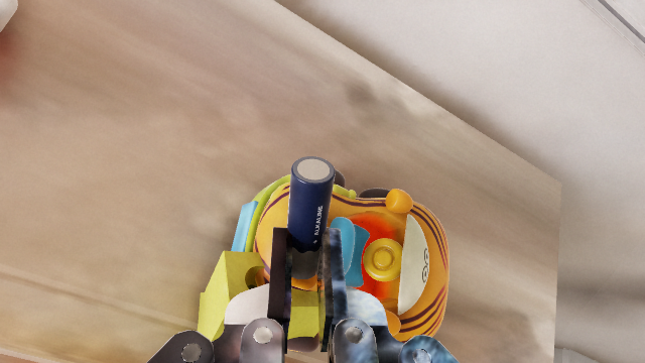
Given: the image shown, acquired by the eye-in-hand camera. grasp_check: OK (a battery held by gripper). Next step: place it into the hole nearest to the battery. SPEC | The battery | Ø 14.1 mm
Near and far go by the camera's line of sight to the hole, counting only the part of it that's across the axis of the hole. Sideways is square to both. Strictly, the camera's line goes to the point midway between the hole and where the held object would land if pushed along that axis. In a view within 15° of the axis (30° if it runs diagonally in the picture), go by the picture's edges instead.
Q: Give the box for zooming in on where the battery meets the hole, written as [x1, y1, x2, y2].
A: [190, 143, 410, 363]
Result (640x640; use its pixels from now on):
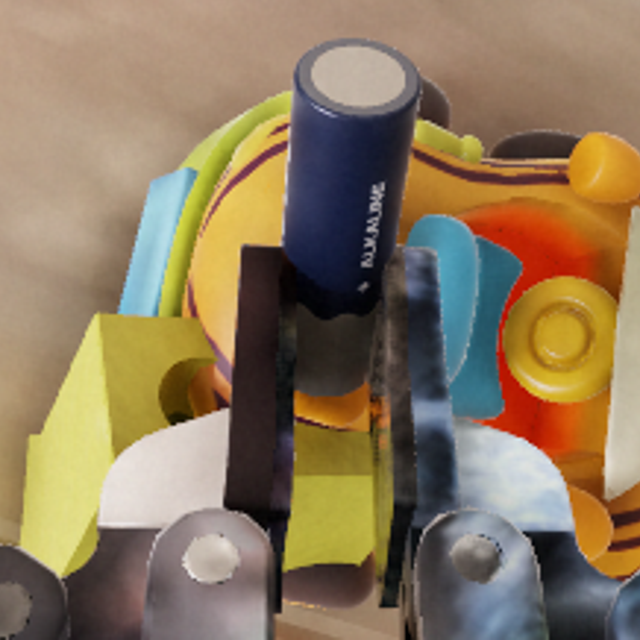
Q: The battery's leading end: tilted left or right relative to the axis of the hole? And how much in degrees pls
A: 16 degrees right
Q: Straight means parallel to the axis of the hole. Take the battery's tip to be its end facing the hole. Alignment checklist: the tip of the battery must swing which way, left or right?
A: left
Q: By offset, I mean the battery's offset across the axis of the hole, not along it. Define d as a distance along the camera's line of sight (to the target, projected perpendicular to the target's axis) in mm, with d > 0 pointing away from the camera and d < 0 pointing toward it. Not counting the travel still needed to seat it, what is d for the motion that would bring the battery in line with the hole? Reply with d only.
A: 2.6
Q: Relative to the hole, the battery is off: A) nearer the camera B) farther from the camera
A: A
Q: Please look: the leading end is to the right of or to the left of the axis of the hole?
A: right
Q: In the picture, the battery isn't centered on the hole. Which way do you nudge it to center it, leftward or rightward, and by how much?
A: Leftward, 10.9 mm
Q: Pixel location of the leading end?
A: (323, 361)
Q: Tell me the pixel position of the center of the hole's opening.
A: (208, 400)
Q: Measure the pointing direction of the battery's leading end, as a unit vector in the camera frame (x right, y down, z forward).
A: [-0.11, 0.75, 0.65]
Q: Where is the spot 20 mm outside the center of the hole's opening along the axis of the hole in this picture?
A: (254, 322)
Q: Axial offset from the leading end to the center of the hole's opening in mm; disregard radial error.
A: 23.6 mm
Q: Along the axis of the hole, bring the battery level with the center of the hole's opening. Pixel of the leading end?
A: (263, 452)
